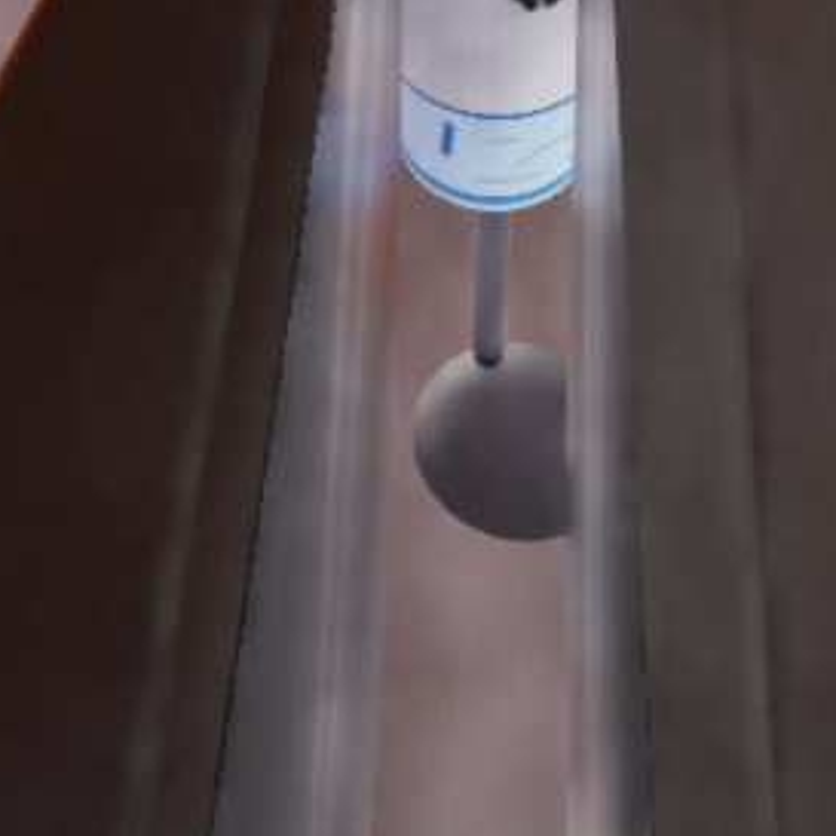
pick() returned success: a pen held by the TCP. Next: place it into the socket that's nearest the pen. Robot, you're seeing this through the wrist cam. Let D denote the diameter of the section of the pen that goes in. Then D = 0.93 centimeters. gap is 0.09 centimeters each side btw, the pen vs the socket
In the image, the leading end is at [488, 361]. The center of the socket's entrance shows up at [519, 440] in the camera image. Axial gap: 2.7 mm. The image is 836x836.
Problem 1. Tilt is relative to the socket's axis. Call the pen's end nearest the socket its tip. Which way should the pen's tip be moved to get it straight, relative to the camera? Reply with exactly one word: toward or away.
toward
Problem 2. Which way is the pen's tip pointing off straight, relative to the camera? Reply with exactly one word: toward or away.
away
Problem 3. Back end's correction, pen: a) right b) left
a
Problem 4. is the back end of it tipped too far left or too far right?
left
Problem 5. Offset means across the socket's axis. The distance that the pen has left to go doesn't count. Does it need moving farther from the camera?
No.
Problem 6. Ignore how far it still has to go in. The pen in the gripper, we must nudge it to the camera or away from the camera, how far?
To the camera, 2.0 mm.
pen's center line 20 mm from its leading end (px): [494, 163]
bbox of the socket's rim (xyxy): [412, 342, 624, 541]
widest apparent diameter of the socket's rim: 217 px
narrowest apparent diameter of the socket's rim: 193 px
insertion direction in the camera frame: [-0.20, 0.61, 0.77]
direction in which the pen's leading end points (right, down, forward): [-0.04, 0.61, 0.79]
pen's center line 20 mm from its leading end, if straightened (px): [564, 162]
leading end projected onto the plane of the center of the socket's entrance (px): [479, 385]
